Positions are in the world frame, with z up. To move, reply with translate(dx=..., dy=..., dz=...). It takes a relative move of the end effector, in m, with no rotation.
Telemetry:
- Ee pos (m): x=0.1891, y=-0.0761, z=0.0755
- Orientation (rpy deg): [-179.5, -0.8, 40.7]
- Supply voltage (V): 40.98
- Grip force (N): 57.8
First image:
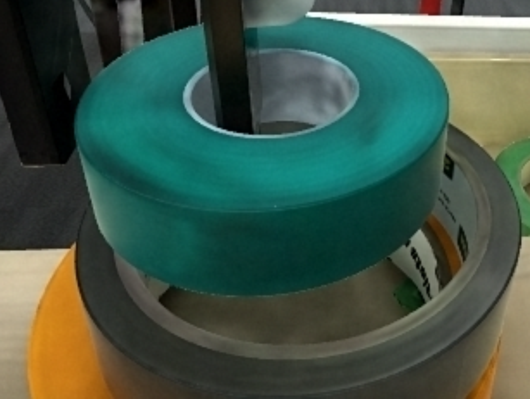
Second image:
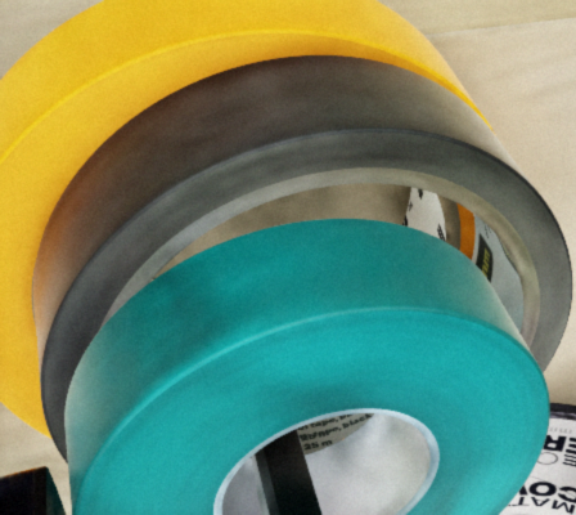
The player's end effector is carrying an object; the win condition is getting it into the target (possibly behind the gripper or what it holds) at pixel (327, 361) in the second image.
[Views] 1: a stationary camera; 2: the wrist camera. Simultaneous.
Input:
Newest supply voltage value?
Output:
40.98 V
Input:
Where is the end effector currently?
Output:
x=0.1891, y=-0.0761, z=0.0755
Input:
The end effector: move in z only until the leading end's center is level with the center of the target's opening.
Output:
translate(dx=0.0000, dy=0.0000, dz=-0.0078)
